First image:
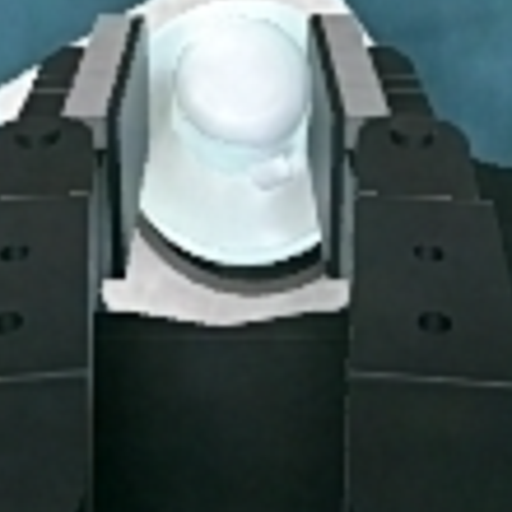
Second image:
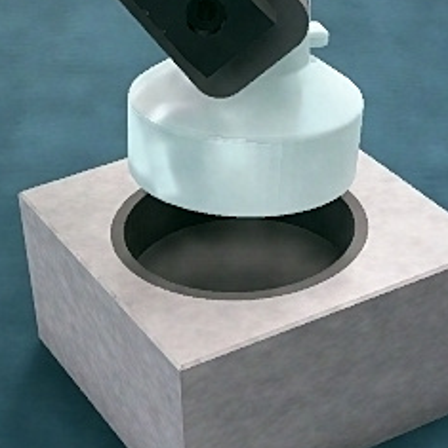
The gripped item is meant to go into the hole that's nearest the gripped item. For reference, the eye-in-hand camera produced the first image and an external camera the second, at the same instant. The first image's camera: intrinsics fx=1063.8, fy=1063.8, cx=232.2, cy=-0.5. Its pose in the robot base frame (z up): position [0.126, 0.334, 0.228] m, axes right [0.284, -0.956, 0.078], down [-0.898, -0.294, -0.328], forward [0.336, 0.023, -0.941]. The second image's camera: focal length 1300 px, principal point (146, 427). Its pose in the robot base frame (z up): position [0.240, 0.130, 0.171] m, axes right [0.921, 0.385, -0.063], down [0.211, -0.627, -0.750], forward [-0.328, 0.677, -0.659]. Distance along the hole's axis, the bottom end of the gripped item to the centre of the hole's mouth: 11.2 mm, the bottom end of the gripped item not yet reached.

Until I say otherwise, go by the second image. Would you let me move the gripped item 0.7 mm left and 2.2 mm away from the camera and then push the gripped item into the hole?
No. That move goes the wrong way. Tilt the gripped item's top 4° left and 6° towards the camera, pivoting on its leading end. Shift the gripped item 0.7 mm left and 2.2 mm towards the camera. Then push it straight in.
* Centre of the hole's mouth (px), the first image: (252, 157)
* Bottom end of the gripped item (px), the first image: (245, 141)
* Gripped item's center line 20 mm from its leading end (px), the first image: (243, 107)
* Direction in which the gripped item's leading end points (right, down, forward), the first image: [0.03, 0.38, 0.92]
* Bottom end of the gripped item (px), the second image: (241, 167)
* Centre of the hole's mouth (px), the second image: (238, 225)
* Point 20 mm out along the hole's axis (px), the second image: (236, 130)
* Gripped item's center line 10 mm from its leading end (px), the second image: (244, 116)
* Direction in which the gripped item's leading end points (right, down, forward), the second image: [-0.01, 0.81, 0.58]
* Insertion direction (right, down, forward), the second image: [0.06, 0.75, 0.66]
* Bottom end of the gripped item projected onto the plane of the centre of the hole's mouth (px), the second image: (242, 219)
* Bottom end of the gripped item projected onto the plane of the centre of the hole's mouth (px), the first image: (239, 154)

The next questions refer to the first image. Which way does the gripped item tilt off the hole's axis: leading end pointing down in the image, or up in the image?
Down
